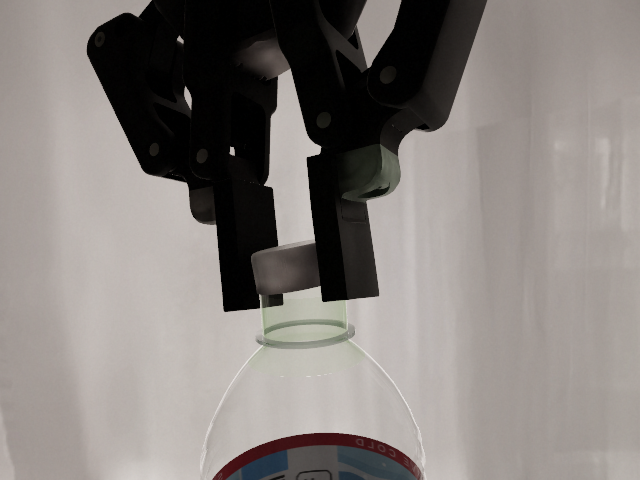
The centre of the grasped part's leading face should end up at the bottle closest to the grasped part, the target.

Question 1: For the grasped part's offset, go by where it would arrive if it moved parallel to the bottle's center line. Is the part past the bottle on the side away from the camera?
Yes

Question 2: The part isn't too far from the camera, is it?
Yes, it is.

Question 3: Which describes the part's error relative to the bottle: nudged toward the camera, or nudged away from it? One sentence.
It's nudged away from the camera.

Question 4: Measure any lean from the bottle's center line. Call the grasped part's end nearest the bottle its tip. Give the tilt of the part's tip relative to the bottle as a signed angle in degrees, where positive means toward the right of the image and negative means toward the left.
+8°

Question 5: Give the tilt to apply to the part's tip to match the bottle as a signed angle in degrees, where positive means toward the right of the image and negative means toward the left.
-8°

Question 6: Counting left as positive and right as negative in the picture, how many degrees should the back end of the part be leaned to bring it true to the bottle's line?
-8°
